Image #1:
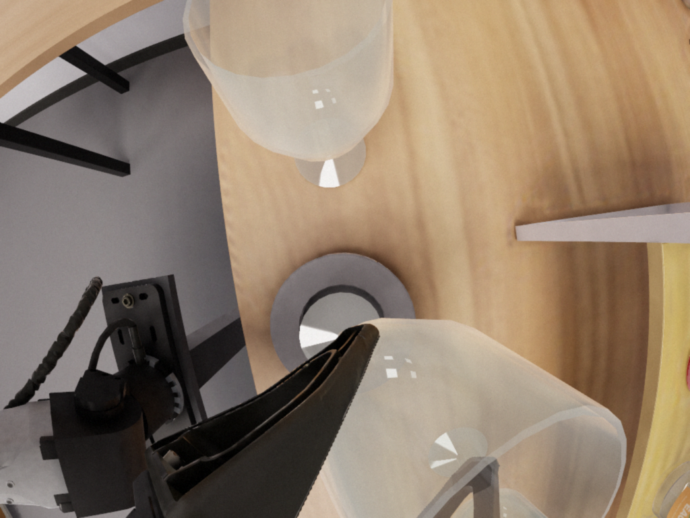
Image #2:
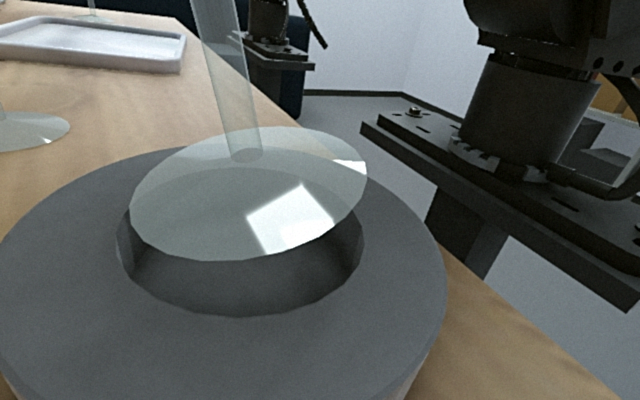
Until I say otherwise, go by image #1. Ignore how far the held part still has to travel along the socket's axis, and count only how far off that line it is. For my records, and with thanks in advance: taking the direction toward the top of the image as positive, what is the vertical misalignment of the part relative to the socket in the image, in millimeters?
-1 mm
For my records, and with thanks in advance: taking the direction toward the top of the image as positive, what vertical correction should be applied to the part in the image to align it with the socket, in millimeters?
+1 mm
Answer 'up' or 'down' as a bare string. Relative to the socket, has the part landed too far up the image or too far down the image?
down
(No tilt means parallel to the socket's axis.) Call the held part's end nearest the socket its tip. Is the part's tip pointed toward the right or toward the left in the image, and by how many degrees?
Toward the left, 13°
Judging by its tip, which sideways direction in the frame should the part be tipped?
Right
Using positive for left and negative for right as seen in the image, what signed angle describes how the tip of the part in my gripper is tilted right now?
13°
